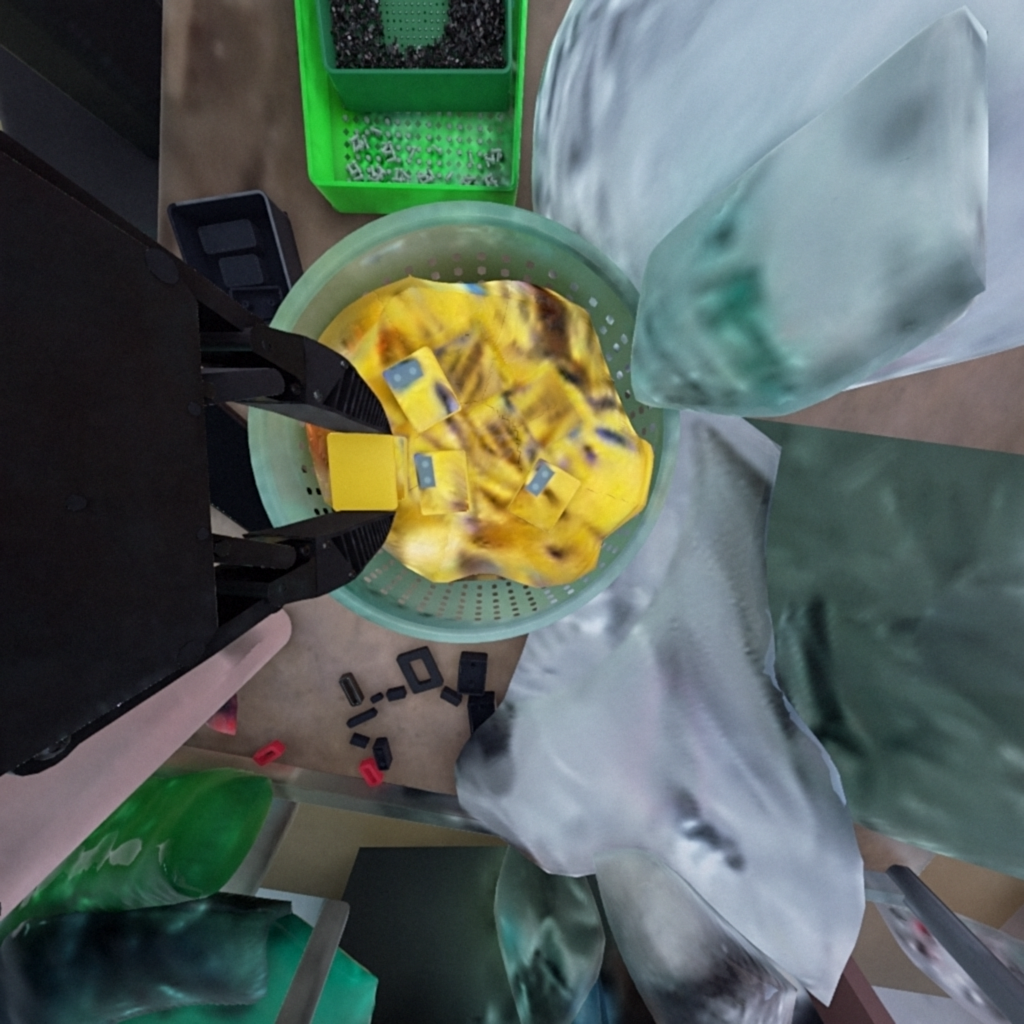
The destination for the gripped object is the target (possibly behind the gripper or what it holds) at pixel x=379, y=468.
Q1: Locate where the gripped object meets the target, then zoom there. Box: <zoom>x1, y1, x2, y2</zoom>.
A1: <zoom>330, 400, 470, 540</zoom>
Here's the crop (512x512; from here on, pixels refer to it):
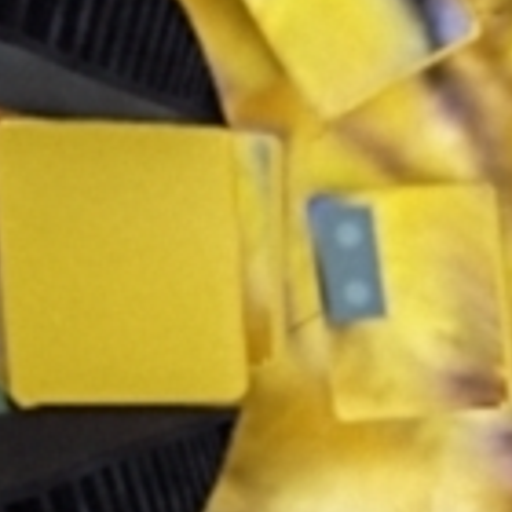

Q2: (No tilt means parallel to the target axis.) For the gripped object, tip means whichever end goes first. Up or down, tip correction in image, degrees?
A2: Up 4°

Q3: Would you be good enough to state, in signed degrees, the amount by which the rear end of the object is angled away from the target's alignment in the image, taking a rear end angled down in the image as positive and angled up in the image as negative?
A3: -4°

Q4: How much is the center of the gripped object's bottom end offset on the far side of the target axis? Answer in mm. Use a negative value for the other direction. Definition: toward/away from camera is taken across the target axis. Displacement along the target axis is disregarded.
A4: -3.7

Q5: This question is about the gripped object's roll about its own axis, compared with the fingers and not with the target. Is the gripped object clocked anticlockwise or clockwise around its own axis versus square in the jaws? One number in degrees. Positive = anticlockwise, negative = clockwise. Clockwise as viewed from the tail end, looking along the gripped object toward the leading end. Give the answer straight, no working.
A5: 2

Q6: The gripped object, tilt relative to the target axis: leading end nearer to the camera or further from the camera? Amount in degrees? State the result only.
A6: Further, 9 deg

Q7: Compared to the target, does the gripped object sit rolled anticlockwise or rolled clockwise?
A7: Anticlockwise

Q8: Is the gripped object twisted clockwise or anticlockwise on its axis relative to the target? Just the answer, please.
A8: Anticlockwise

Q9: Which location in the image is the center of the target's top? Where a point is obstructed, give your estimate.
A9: (179, 249)

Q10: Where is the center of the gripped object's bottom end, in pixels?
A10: (130, 264)

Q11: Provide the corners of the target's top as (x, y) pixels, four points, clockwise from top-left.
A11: (78, 123), (272, 137), (274, 369), (90, 357)

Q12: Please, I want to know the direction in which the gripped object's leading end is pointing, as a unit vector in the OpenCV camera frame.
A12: [-0.14, -0.14, 0.98]

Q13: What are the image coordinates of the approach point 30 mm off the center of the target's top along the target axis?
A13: (102, 273)

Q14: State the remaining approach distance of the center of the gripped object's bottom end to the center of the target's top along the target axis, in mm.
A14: 28.3 mm

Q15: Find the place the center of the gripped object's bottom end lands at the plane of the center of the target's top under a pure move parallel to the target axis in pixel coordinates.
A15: (199, 243)

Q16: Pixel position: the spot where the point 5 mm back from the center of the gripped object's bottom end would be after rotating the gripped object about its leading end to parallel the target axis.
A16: (116, 268)

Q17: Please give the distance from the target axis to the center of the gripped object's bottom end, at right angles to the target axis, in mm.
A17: 3.7 mm
